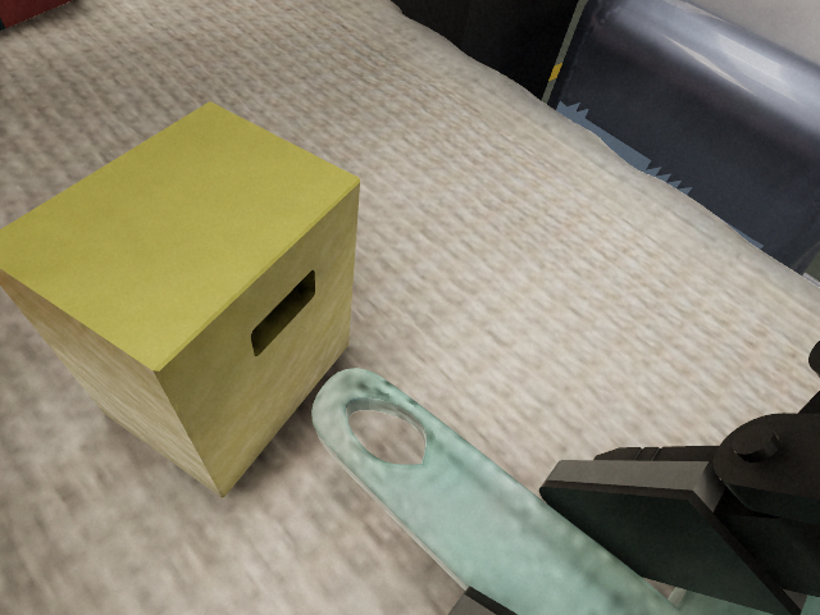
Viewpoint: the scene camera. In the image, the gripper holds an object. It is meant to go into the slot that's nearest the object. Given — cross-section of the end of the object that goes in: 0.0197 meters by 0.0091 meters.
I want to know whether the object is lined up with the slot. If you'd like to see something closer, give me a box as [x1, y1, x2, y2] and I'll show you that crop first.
[180, 185, 610, 615]
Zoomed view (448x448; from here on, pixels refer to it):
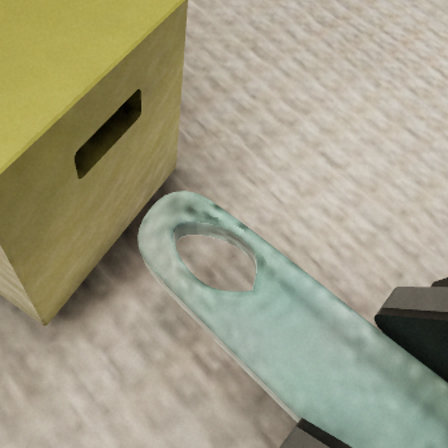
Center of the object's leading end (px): [154, 211]
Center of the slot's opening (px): [110, 133]
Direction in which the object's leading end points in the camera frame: [-0.75, -0.56, 0.34]
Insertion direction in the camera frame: [-0.85, -0.48, 0.21]
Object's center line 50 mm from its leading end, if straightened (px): [366, 343]
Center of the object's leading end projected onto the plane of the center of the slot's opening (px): [103, 179]
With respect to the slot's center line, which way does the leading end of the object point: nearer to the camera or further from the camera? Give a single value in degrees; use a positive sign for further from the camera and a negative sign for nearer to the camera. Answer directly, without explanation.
7
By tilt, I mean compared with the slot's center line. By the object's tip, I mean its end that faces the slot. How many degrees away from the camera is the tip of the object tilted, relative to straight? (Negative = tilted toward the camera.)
7°
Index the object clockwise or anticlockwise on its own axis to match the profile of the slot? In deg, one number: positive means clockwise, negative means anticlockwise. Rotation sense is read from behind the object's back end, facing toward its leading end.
7
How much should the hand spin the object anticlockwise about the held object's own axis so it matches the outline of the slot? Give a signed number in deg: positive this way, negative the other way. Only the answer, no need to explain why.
-7
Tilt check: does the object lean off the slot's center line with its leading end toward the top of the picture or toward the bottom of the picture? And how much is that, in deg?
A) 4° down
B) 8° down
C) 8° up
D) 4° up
C
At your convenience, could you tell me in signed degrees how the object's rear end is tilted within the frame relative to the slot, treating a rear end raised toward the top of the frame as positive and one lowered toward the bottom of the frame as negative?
-8°
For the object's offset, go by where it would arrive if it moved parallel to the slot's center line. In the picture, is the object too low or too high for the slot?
It's too low in the picture.
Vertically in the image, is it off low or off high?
Low
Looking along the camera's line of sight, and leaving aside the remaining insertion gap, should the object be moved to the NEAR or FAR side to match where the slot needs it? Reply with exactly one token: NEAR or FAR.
NEAR
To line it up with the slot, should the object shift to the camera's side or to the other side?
the camera's side
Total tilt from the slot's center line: 11°
